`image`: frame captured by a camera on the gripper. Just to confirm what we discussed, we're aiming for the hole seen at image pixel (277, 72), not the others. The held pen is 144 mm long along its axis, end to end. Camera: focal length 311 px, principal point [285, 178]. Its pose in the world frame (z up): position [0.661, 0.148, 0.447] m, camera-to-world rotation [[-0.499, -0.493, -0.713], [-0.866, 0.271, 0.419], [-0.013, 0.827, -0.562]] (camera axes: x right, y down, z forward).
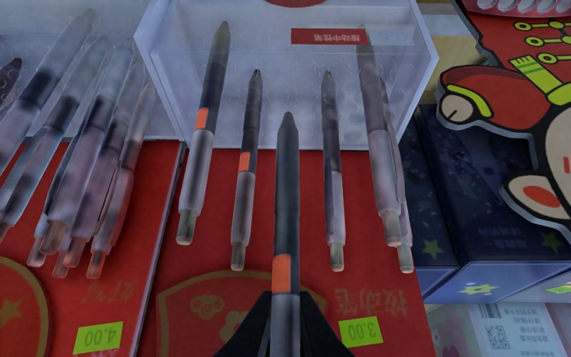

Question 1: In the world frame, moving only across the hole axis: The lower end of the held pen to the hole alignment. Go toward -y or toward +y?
+y

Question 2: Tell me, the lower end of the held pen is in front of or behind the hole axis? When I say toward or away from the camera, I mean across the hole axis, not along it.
behind

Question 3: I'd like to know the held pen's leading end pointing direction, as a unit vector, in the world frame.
[0.00, 0.00, -1.00]

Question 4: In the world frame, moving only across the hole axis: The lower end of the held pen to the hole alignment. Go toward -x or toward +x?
+x

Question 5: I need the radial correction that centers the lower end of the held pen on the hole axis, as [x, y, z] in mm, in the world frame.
[5.8, 3.9, 0.0]

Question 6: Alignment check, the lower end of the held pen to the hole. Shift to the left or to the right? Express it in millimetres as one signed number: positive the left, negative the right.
6

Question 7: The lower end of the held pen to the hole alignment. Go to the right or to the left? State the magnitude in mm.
left, 6 mm

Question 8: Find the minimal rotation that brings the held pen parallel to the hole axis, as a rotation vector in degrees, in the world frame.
[0, 0, 0]
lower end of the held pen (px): [288, 113]
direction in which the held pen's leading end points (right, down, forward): [0.02, -0.83, 0.56]
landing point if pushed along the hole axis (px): [288, 77]
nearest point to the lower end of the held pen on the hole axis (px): [275, 108]
